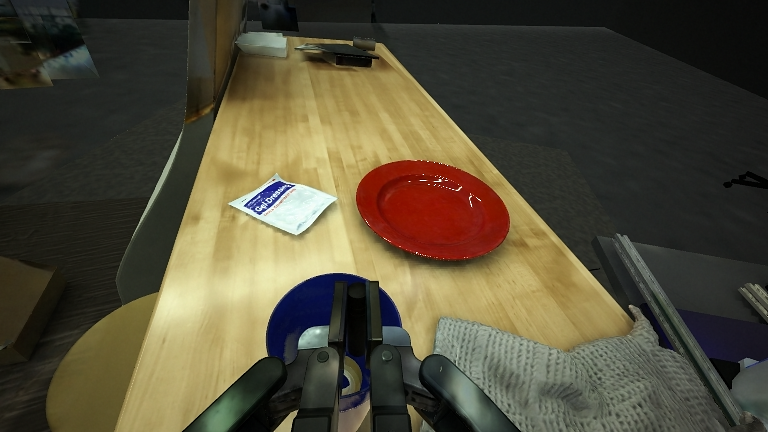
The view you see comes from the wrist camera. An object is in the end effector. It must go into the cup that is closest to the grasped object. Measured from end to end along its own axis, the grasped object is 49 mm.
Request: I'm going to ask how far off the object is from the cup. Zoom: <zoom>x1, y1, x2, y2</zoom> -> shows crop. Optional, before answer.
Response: <zoom>190, 142, 480, 432</zoom>
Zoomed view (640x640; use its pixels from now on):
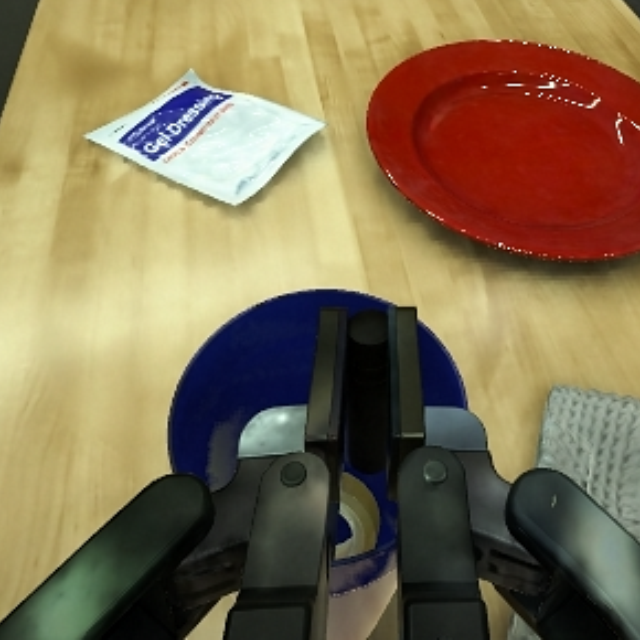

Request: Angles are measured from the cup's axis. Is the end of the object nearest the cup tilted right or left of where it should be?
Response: right

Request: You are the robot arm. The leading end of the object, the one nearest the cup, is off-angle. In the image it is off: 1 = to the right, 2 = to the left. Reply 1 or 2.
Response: 1

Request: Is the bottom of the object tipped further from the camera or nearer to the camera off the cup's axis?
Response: nearer

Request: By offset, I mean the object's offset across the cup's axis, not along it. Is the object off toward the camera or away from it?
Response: toward

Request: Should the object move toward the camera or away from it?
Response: away

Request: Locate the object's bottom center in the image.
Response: (370, 453)

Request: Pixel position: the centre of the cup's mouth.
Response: (323, 405)

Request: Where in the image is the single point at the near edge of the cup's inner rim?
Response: (306, 562)

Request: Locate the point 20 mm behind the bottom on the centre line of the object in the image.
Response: (370, 405)

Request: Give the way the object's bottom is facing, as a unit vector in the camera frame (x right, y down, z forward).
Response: [-0.05, 0.83, 0.55]

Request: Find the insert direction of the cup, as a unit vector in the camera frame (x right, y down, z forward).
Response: [-0.12, 0.75, 0.65]

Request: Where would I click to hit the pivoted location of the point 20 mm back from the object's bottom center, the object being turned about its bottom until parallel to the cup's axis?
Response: (375, 414)

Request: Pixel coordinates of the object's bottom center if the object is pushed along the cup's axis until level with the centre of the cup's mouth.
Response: (367, 474)

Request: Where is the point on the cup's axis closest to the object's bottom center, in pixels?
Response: (324, 383)
